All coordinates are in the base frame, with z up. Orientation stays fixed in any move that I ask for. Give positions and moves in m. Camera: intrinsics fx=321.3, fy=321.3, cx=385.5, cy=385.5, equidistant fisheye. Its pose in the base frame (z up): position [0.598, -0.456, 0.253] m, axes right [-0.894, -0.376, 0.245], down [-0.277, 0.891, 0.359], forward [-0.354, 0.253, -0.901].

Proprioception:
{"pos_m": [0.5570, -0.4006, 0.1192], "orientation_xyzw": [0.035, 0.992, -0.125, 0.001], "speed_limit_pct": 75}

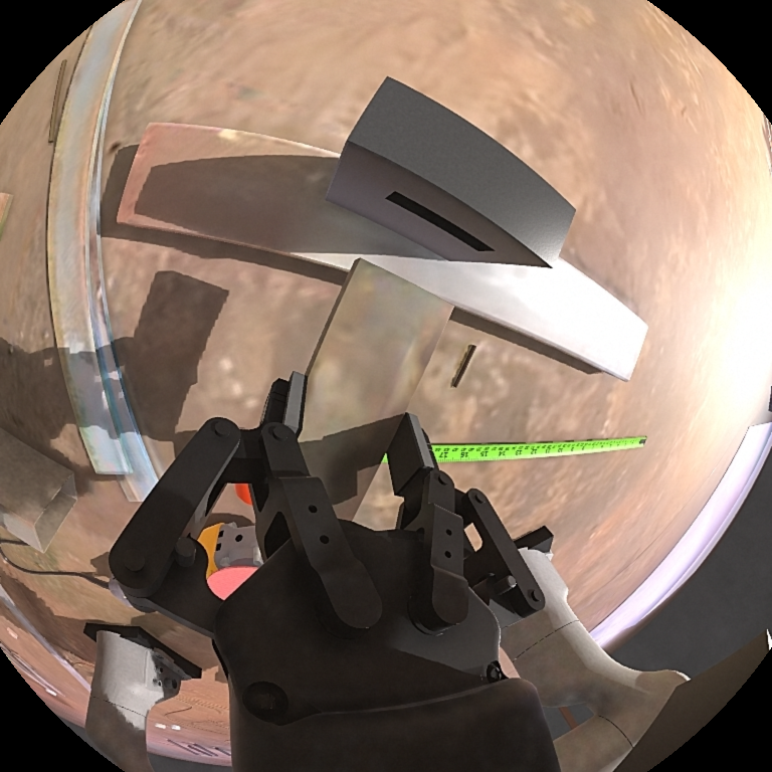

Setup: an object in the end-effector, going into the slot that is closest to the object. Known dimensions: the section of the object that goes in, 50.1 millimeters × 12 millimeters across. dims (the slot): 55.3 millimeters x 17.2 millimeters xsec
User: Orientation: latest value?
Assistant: [0.035, 0.992, -0.125, 0.001]
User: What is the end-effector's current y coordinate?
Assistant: -0.4006 m
